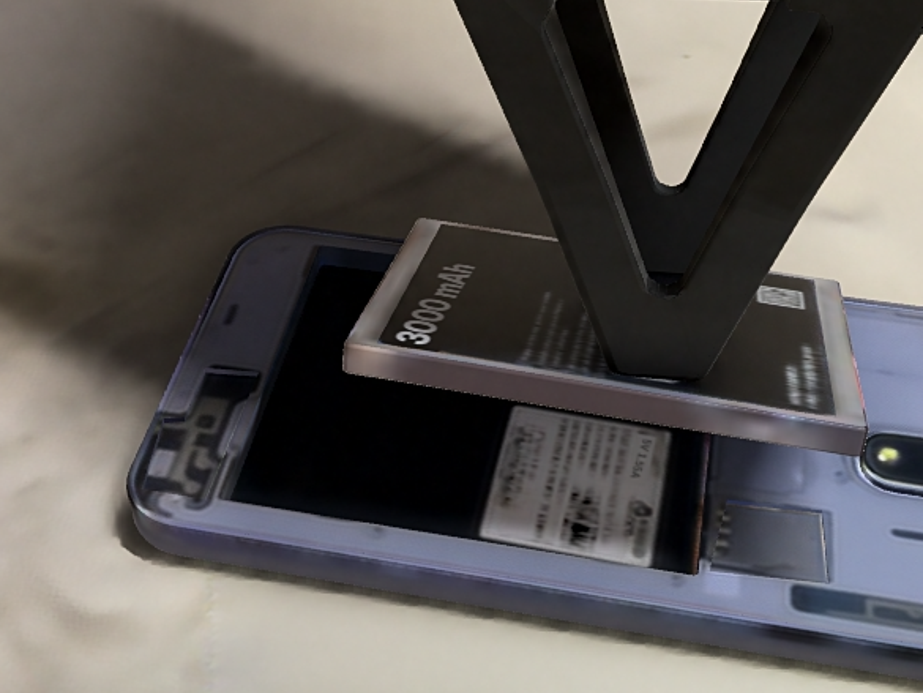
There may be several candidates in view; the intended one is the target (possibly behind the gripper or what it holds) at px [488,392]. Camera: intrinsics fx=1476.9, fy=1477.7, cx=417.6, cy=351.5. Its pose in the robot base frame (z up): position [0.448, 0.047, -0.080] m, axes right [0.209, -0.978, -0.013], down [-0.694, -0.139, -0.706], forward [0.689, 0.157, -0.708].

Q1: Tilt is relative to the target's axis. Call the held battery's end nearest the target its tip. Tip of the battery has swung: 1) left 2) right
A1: 1

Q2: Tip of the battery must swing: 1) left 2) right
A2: 2

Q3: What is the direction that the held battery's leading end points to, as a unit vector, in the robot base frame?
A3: [-0.36, 0.03, -0.93]

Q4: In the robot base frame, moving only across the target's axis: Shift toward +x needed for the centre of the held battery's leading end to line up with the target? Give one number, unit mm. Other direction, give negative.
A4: -3

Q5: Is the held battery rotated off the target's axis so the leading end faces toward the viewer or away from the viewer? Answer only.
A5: Toward

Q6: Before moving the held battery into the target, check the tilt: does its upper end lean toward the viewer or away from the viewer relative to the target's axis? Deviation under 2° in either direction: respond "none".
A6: Away

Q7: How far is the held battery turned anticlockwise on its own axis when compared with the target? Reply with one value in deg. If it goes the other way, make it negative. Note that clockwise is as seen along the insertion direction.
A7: +1

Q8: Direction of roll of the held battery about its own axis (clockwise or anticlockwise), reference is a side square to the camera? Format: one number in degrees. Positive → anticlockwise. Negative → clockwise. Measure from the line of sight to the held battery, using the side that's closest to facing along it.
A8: 0

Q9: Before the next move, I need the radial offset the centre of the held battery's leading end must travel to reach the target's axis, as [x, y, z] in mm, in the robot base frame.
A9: [-2.9, 20.1, 0.0]

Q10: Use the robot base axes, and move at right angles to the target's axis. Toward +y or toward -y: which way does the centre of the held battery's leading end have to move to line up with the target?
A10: +y
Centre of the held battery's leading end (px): (609, 335)
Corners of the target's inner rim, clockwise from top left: (318, 243), (727, 297), (700, 578), (217, 500)
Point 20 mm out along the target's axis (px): (490, 310)
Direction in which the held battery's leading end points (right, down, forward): [-0.09, 0.91, 0.41]
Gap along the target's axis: 15 mm
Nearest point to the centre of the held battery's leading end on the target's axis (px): (490, 331)
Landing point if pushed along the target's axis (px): (603, 396)
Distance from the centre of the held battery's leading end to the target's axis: 20 mm
